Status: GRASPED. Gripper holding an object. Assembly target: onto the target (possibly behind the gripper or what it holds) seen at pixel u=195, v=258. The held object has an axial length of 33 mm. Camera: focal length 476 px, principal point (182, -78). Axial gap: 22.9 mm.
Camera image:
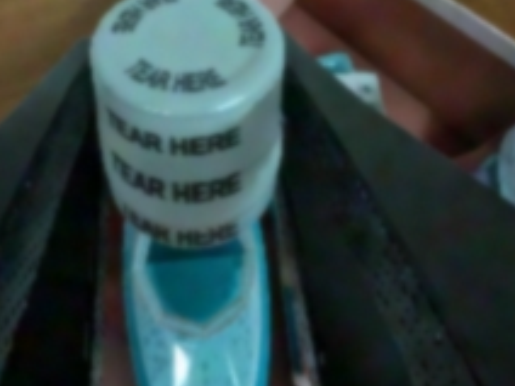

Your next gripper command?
Swing the object's top 26° toward the bottom of the picture, pivoting on its lower end. Shift the object 1.47 cm toward the bottom of the picture. Then guide it straight on.
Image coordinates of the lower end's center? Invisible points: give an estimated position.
(192, 163)
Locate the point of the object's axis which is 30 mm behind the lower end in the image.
(187, 44)
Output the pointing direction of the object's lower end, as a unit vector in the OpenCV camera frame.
[0.04, 0.88, 0.47]
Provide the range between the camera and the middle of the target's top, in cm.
12.4 cm
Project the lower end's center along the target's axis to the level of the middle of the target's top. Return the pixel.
(192, 180)
